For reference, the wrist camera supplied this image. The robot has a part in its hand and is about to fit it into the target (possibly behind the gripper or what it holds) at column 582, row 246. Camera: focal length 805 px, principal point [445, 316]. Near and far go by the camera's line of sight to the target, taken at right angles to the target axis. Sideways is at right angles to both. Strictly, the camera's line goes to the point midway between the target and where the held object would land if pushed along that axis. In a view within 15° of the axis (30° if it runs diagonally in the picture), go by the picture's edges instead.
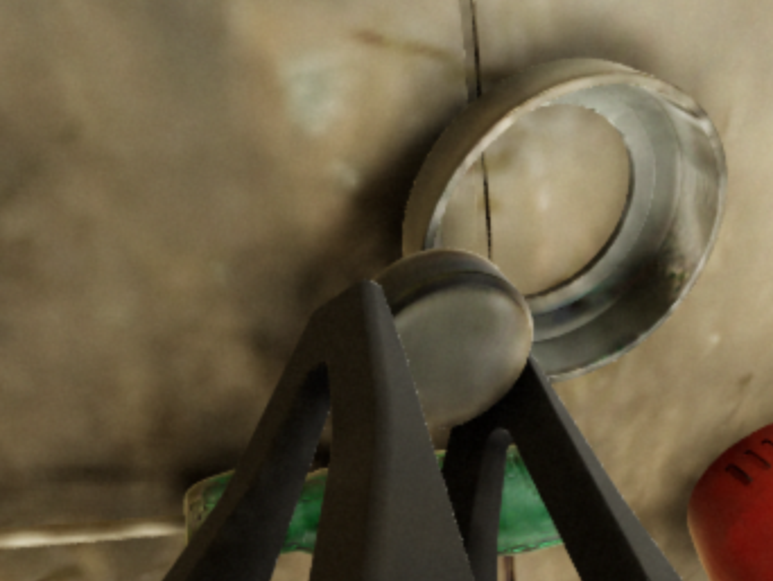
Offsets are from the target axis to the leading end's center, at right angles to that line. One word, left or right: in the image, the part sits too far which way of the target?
left
